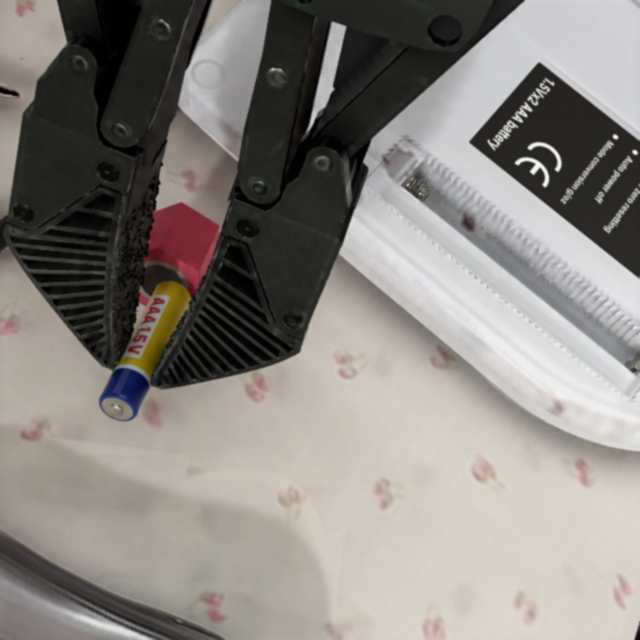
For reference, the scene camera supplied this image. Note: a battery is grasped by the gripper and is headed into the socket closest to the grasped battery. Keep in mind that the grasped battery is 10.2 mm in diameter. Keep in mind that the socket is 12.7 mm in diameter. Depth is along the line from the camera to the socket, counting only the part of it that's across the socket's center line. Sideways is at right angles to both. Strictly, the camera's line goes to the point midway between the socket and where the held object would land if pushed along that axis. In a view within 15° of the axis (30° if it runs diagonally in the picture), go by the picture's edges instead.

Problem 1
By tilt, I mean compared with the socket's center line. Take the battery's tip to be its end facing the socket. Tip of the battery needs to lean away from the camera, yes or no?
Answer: Yes
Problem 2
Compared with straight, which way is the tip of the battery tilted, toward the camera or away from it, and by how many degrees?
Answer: Toward the camera, 3°
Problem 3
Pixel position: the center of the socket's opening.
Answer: [161, 283]
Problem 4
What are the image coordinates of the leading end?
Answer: [173, 293]
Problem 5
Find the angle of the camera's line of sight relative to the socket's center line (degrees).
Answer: 43
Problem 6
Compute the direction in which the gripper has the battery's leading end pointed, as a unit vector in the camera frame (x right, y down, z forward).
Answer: [0.22, -0.67, 0.71]
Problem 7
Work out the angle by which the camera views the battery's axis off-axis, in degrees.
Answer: 47
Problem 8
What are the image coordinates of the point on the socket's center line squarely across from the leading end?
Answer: [158, 288]
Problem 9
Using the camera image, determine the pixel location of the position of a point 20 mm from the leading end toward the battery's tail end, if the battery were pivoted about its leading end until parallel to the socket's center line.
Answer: [151, 341]
